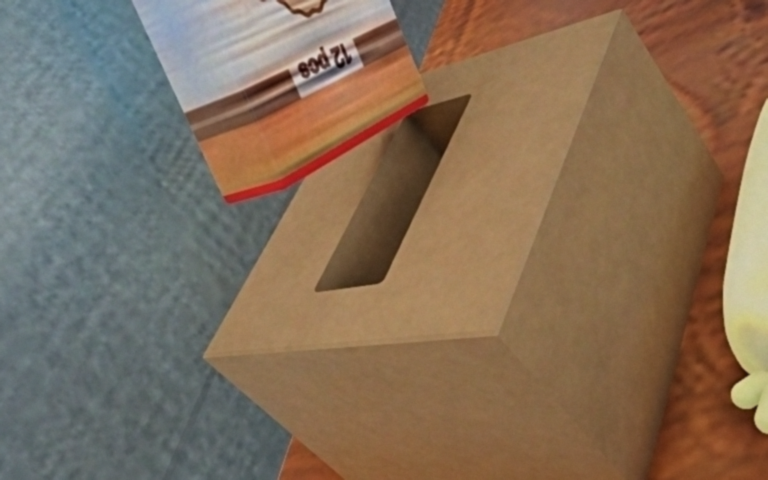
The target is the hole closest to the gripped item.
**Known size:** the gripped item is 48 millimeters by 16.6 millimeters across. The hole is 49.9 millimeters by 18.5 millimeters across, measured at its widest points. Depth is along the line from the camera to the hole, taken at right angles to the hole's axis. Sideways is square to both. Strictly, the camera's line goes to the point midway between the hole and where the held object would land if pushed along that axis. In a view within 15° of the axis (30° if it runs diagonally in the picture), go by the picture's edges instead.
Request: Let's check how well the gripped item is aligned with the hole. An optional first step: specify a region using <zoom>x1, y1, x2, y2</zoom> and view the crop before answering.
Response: <zoom>130, 0, 580, 450</zoom>
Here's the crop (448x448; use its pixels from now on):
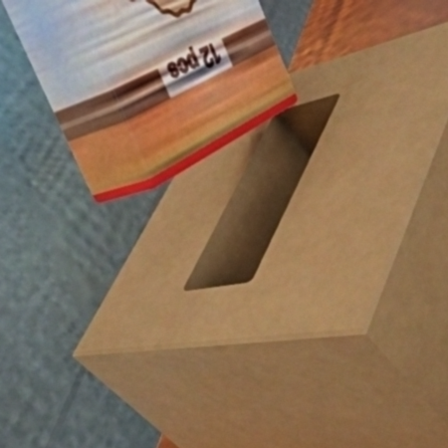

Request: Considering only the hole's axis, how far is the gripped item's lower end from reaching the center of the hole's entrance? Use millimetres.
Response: 12.9 mm

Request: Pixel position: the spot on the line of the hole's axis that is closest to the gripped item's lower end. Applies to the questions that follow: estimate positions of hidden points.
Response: (225, 143)

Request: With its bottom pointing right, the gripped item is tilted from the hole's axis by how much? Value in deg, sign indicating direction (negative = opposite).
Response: -18

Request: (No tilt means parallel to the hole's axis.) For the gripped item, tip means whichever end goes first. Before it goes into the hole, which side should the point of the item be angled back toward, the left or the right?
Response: It should be angled back toward the right.

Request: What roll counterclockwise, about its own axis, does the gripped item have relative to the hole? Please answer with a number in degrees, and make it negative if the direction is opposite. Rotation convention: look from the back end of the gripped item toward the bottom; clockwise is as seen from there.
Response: +1

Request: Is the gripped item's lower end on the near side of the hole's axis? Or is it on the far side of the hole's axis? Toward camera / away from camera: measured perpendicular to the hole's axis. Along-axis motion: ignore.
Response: Far side

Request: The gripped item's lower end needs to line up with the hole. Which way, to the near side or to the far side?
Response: Near side

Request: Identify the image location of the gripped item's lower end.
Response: (204, 150)

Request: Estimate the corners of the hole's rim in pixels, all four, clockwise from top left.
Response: (275, 111), (341, 92), (251, 282), (181, 291)

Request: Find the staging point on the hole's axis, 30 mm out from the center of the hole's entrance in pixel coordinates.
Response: (169, 79)

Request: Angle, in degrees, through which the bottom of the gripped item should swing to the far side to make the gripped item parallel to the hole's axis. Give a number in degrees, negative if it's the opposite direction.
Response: +17

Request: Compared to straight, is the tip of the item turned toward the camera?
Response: Yes

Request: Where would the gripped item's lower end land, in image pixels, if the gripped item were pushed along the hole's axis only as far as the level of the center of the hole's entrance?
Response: (242, 193)

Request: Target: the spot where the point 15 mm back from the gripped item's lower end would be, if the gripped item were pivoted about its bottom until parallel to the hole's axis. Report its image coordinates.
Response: (155, 95)

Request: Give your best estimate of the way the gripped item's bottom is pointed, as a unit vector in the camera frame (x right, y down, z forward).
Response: [0.38, 0.90, 0.23]

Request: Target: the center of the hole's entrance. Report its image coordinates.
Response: (264, 188)

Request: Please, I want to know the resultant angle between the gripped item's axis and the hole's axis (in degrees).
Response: 25°
